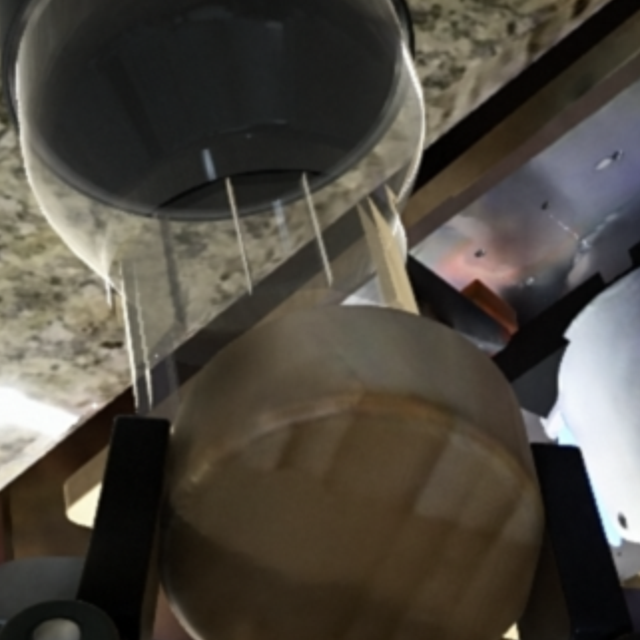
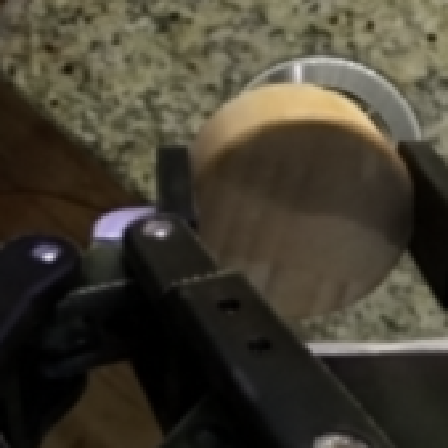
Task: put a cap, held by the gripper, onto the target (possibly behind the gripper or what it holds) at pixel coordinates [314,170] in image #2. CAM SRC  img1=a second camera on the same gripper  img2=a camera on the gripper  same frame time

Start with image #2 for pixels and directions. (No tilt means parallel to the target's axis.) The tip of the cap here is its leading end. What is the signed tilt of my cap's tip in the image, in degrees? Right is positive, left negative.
-13°
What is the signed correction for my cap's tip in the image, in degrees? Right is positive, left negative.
13°
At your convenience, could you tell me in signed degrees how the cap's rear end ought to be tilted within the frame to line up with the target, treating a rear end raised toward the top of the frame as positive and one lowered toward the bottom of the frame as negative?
+19°
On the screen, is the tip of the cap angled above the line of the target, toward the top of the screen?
Yes
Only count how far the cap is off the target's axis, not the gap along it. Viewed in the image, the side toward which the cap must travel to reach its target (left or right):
Right
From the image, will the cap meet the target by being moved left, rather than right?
No
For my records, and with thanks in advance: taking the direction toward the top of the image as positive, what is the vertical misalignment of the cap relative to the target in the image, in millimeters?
-1 mm
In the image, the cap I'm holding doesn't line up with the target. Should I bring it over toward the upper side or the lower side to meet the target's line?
upper
